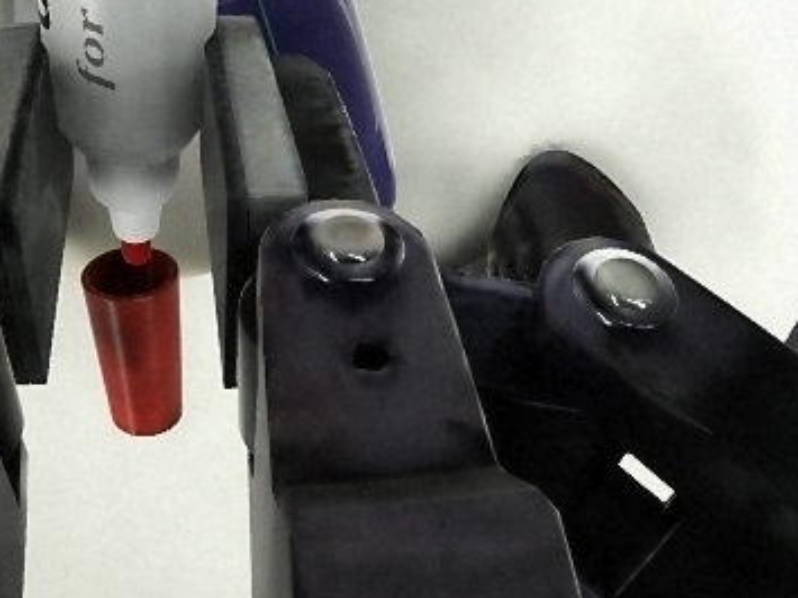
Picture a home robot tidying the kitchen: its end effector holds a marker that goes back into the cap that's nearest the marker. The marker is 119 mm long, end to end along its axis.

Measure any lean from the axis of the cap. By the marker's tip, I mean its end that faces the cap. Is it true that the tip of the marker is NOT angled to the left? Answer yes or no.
no
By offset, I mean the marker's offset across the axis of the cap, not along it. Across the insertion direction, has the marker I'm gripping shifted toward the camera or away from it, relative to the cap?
It has shifted toward the camera.
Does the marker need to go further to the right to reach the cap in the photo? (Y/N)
N
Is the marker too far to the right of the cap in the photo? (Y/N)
Y
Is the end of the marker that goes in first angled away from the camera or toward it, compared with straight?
away
